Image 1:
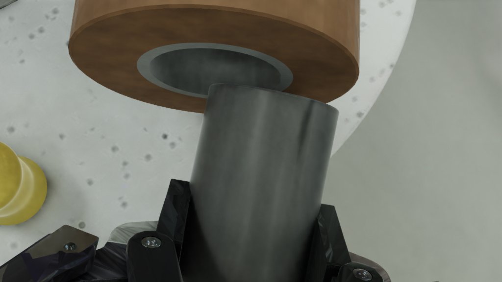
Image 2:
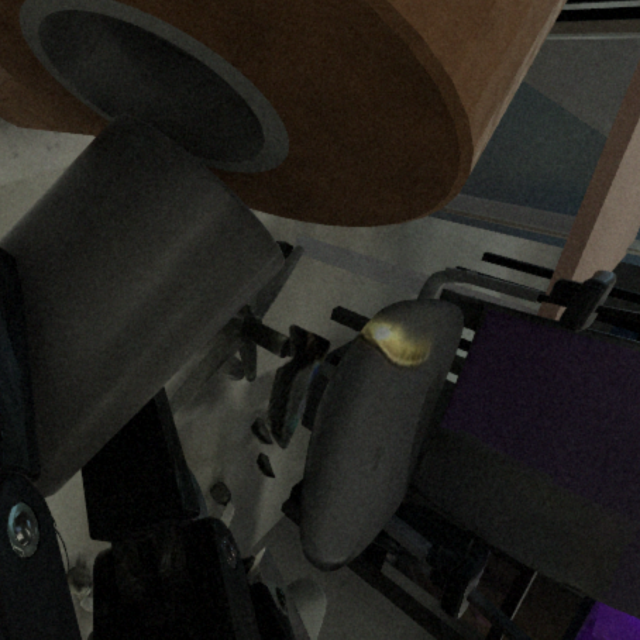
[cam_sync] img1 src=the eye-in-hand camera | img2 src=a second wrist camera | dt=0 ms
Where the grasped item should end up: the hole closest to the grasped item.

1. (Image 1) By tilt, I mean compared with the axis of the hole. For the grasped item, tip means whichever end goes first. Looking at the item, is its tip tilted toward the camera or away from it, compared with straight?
toward

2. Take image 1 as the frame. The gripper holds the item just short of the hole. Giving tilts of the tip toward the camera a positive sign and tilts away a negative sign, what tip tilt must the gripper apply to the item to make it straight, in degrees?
-13°

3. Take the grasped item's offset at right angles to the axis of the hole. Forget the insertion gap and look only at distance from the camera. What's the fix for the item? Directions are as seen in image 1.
Move it away from the camera.

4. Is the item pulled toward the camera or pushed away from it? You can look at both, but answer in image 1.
pulled

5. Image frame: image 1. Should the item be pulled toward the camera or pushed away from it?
pushed

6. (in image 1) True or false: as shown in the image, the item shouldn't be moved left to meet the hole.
False

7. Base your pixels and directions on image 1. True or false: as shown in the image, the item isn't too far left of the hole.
True

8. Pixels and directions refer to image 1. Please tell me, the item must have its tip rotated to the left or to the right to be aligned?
To the left.

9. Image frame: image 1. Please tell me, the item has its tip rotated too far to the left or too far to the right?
Too far to the right.

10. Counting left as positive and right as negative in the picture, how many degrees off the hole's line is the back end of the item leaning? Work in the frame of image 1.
8°
